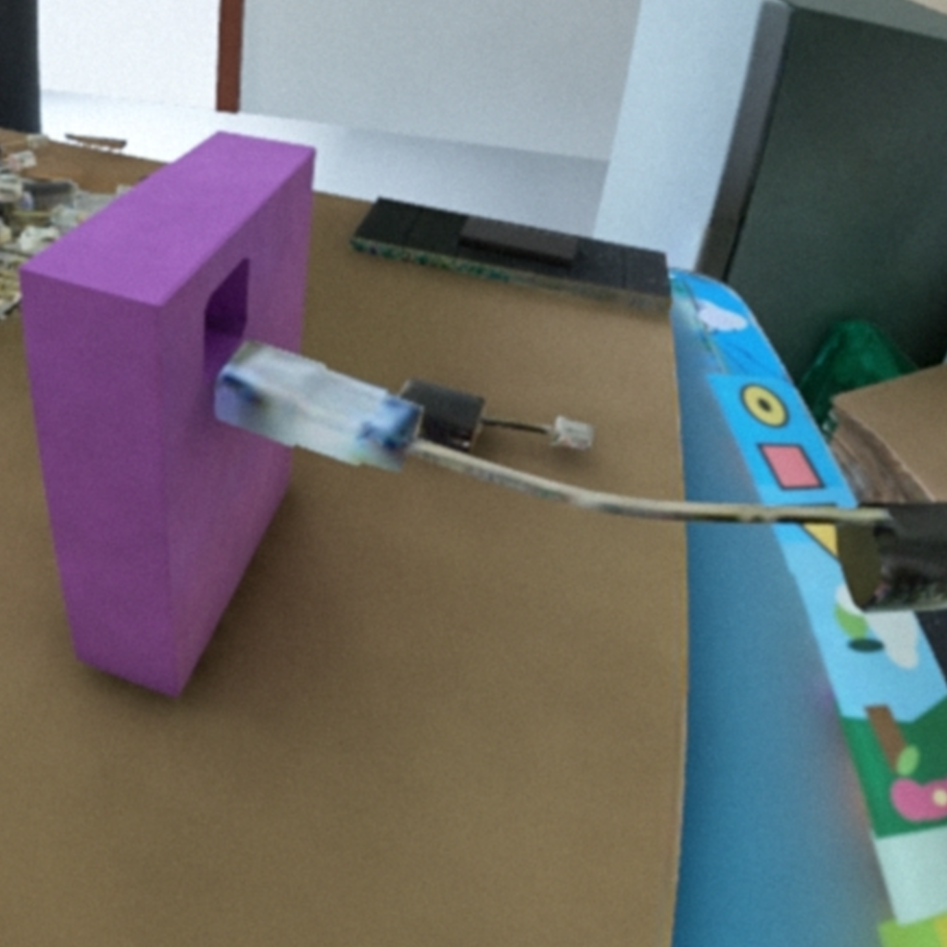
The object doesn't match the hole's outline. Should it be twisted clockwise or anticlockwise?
clockwise

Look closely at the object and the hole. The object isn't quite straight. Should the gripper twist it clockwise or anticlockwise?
clockwise

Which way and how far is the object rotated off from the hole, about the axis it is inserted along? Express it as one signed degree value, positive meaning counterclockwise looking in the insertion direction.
+8°

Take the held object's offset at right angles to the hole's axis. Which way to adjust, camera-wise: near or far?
Near.

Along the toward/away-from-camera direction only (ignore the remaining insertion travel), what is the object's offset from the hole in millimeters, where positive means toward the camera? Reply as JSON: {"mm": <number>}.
{"mm": -4.3}

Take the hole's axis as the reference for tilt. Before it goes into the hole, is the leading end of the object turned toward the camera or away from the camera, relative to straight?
away

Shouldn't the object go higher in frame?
Yes

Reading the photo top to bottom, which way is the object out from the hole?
Toward the bottom

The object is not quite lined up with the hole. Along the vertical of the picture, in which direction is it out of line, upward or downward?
Downward

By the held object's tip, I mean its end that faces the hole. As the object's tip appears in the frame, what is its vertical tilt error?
Tip tilted up

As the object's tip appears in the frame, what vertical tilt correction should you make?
Tip tilted down
